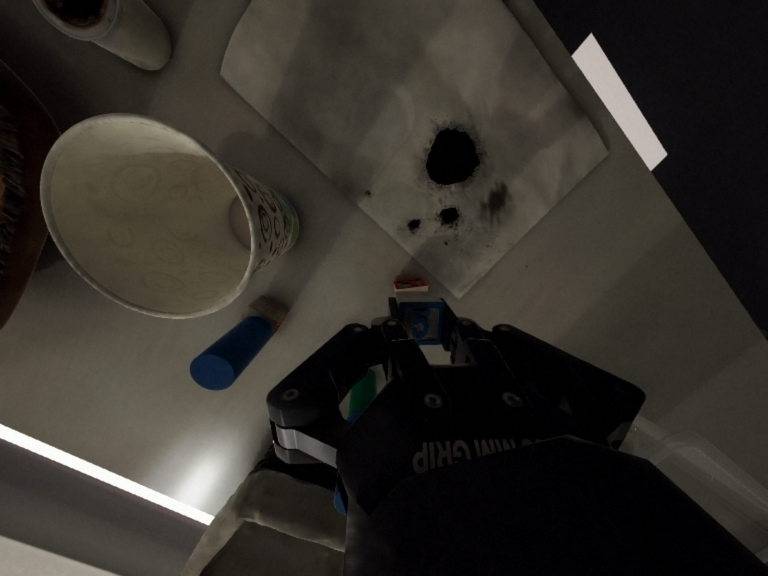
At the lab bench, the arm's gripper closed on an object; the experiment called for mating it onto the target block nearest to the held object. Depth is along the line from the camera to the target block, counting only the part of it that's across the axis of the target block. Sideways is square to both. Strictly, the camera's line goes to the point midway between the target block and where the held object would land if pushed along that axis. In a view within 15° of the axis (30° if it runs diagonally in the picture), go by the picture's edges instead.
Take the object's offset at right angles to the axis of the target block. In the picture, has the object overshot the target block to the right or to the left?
It has overshot to the left.
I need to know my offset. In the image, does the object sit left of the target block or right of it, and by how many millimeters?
Left of it, 3 mm
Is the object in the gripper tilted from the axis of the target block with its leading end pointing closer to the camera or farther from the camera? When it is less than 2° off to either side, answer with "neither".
farther
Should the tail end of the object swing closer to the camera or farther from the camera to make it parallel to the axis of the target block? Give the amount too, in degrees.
farther, 5°
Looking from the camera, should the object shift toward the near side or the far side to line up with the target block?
Far side
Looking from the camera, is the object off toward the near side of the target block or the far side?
Near side
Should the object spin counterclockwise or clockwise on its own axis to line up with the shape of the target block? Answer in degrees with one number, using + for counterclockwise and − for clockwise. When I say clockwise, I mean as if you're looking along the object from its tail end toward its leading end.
8
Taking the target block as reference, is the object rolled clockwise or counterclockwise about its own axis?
clockwise
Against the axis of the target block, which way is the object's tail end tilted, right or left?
right
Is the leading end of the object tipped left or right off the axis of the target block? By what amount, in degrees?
left, 3°
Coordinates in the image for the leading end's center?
[412, 310]
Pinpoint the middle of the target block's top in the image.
[413, 303]
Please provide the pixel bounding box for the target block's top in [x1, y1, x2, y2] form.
[395, 285, 430, 320]
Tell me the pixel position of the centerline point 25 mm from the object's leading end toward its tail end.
[419, 320]
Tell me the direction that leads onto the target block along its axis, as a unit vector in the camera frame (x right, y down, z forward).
[-0.04, -0.30, 0.95]
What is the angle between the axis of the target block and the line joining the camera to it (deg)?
23°
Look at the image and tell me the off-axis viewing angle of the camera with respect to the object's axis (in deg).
20°
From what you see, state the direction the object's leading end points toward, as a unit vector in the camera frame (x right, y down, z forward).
[-0.05, -0.20, 0.98]
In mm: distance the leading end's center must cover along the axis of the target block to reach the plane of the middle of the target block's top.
30 mm
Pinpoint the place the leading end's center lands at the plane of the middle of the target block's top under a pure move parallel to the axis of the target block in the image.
[407, 297]
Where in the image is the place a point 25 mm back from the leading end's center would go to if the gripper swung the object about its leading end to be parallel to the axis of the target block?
[418, 324]
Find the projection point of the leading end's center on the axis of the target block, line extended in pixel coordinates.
[419, 316]
